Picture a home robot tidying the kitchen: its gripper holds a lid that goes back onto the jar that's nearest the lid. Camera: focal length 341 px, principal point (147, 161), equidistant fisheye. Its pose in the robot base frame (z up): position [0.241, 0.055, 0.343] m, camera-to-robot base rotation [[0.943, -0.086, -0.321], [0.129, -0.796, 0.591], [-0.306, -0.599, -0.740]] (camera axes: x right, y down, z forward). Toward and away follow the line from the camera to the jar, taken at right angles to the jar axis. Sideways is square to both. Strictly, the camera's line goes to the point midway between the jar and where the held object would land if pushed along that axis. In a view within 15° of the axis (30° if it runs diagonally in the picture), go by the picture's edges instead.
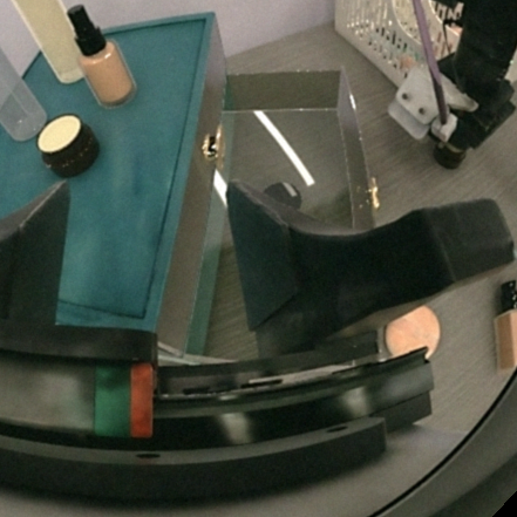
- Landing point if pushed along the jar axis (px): (456, 138)
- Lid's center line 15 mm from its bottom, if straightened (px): (461, 127)
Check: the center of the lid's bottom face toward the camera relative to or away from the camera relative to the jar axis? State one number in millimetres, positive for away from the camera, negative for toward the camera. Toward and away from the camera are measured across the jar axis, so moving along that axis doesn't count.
4.0
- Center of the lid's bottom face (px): (457, 136)
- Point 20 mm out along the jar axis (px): (460, 129)
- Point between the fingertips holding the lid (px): (457, 134)
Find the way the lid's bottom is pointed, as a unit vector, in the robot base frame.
[-0.08, -0.03, -1.00]
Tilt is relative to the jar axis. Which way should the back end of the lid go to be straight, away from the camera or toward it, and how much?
Toward the camera, 5 degrees.
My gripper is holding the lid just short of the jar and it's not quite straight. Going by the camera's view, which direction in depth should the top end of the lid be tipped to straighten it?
Toward the camera
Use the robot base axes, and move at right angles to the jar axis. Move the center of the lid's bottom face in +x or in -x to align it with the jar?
-x
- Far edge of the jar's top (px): (459, 131)
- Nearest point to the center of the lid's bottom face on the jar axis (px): (456, 137)
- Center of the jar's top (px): (454, 140)
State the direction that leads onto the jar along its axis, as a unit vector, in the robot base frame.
[0.00, 0.00, -1.00]
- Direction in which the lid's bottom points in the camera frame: [0.23, 0.63, 0.74]
